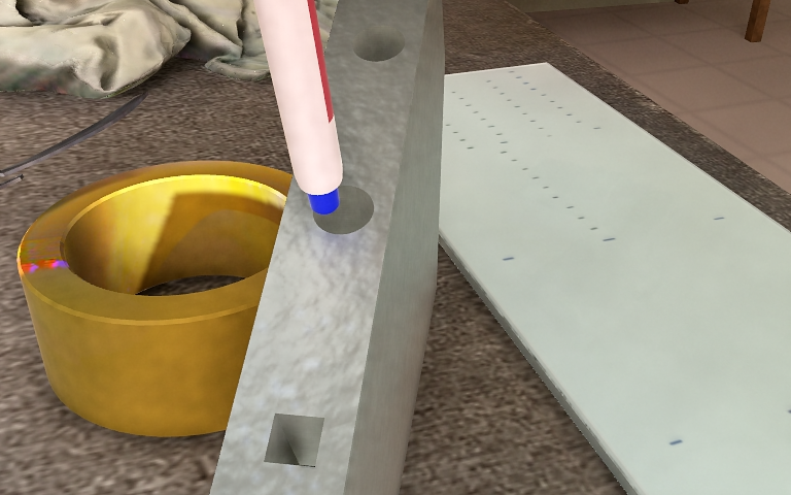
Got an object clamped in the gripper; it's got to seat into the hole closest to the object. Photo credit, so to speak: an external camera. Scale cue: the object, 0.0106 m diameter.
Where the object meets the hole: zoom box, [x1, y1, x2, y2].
[210, 40, 470, 300]
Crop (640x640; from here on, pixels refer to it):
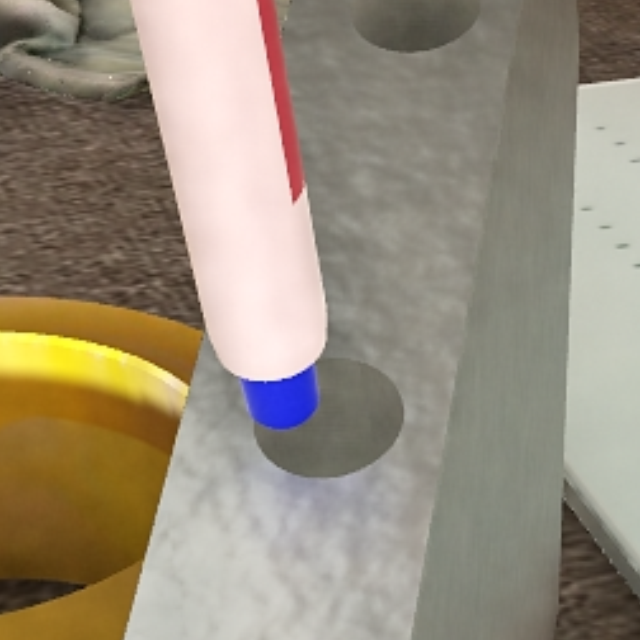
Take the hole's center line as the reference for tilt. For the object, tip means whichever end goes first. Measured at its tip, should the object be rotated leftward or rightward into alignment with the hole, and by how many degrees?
Rightward, 2°
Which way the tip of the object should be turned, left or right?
It should be turned to the right.
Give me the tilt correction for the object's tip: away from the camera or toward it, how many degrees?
Away from the camera, 5°
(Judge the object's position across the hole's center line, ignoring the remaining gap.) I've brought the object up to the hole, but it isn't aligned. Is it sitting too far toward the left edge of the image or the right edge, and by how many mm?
The left edge, 3.7 mm
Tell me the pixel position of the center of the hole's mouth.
(328, 417)
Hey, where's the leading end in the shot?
(284, 407)
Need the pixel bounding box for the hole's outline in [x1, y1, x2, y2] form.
[253, 358, 404, 478]
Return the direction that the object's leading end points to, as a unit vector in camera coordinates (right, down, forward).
[0.08, 0.65, 0.76]
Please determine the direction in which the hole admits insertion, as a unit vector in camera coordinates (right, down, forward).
[0.09, 0.58, 0.81]
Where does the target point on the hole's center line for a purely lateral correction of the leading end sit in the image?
(324, 398)
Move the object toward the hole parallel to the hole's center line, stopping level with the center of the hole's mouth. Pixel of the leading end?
(288, 425)
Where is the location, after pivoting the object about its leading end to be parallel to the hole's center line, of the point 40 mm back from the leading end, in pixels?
(204, 82)
